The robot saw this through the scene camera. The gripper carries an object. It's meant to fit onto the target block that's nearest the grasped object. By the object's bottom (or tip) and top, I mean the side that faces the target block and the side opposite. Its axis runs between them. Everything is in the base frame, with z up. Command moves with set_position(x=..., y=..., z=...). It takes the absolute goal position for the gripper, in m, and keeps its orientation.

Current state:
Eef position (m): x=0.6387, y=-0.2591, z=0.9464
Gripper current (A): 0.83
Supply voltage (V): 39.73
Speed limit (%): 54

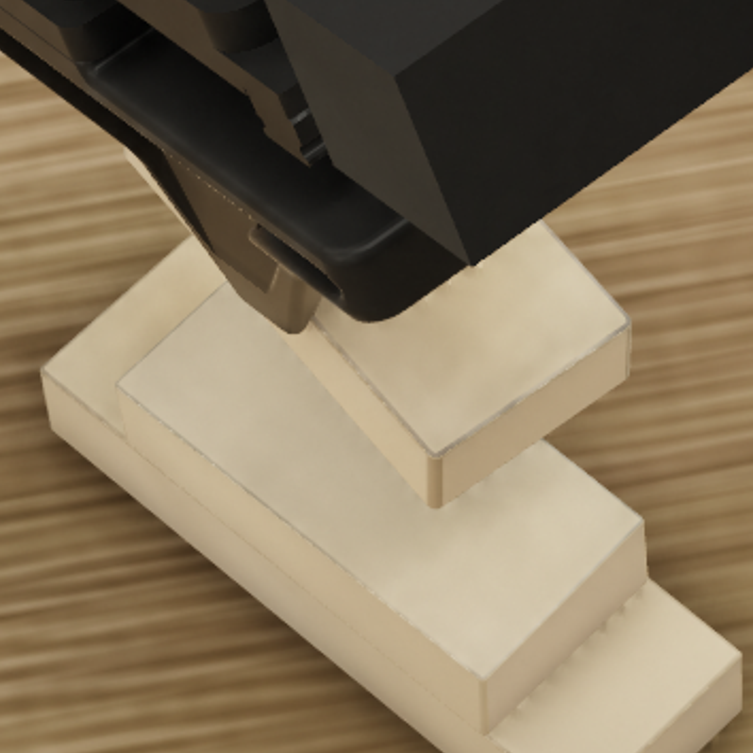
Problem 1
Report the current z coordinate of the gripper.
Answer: 0.9464
